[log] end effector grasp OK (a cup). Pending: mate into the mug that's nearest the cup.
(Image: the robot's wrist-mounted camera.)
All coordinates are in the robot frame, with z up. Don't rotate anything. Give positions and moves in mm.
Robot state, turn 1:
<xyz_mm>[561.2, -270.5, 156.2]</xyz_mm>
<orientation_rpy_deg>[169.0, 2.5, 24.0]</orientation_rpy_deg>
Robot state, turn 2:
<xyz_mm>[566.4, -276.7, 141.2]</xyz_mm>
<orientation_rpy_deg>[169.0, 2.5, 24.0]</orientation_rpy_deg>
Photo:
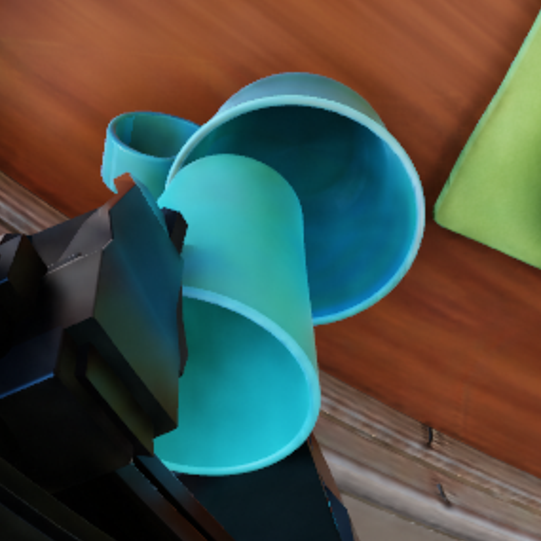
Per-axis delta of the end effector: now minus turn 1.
[5.2, -6.2, -15.0]
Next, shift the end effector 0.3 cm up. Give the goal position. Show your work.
Now at [566.4, -276.7, 141.2]
Move by [0.0, 0.0, 3.0]
x: 566.4 + 0.0 = 566.4
y: -276.7 + 0.0 = -276.7
z: 141.2 + 3.0 = 144.2
=> [566.4, -276.7, 144.2]
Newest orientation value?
[169.0, 2.5, 24.0]
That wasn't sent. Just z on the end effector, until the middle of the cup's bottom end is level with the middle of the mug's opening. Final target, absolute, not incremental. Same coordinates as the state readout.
[566.4, -276.7, 137.1]
